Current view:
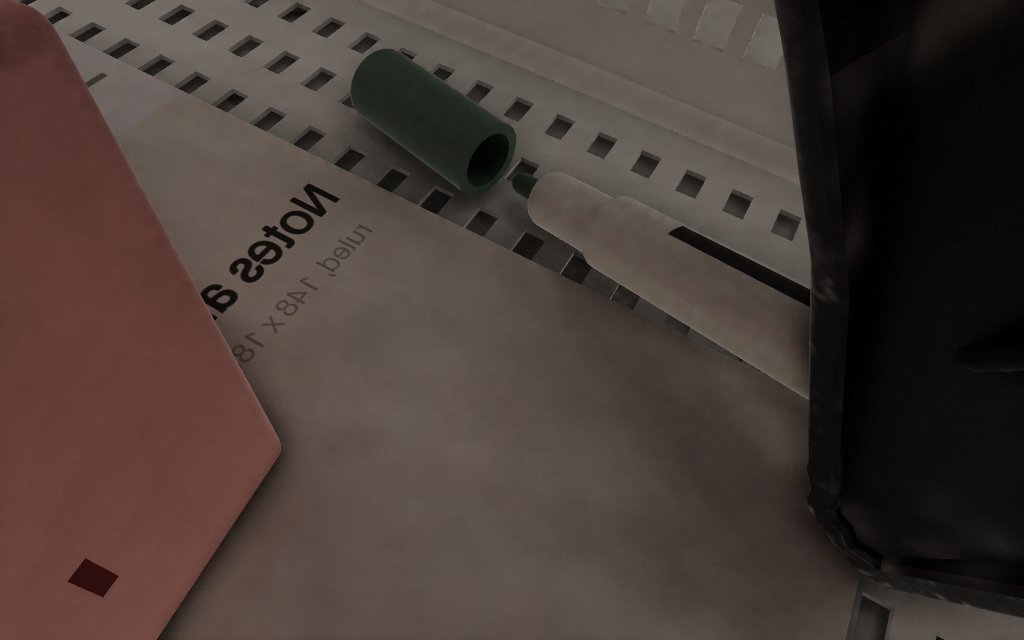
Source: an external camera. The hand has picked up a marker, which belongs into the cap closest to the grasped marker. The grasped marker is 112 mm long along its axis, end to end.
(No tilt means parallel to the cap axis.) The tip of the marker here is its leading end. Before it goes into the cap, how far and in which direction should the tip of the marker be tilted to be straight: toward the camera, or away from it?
15° toward the camera
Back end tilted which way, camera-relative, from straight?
Toward the camera.
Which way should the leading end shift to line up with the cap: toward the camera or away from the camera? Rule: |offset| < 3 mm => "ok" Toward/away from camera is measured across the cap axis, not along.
toward
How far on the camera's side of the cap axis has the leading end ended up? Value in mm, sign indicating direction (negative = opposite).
-6.5
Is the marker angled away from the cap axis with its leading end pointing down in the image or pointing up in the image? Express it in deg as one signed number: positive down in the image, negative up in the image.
4
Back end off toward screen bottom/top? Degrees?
Toward screen top, 4°
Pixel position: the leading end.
[517, 180]
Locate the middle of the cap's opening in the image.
[488, 160]
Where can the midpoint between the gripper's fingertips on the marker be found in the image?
[842, 421]
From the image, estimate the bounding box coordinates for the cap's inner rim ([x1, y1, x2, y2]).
[466, 133, 509, 186]
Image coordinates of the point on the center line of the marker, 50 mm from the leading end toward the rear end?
[757, 314]
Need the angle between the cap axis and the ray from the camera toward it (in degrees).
58°
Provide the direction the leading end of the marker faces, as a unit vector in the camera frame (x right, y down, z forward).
[-0.63, -0.48, 0.61]
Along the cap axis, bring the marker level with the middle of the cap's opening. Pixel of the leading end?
[504, 171]
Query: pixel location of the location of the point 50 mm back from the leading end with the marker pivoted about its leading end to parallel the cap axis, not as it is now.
[757, 349]
